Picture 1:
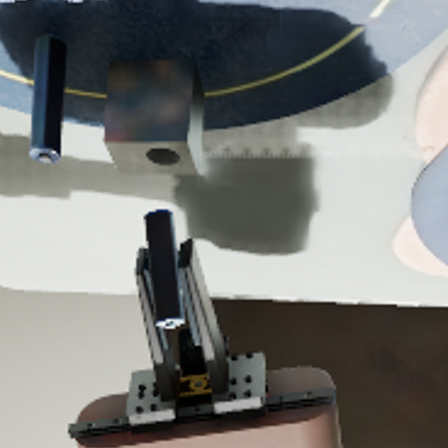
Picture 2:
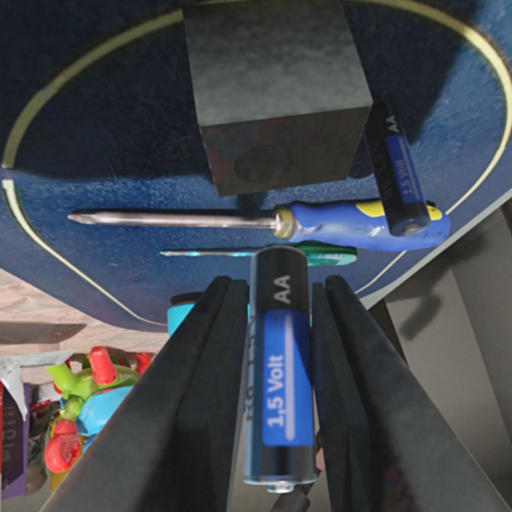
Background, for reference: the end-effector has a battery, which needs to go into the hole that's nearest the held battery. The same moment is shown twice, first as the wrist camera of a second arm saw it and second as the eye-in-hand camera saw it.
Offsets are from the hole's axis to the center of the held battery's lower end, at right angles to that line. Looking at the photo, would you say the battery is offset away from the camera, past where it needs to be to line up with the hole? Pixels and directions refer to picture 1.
No
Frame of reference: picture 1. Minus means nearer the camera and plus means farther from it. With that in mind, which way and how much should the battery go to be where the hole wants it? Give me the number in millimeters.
+2 mm
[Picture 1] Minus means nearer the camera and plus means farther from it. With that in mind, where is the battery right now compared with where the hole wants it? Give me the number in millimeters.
-2 mm
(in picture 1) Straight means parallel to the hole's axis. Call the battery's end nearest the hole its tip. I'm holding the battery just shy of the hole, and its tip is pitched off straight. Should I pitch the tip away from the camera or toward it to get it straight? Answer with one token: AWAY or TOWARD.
AWAY
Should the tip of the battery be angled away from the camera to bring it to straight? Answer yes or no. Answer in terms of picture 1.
yes
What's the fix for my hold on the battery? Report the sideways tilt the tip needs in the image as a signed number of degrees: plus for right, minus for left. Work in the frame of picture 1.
12°
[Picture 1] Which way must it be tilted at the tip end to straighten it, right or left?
right
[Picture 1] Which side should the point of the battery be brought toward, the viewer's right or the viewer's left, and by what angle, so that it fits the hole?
The viewer's right, 12°
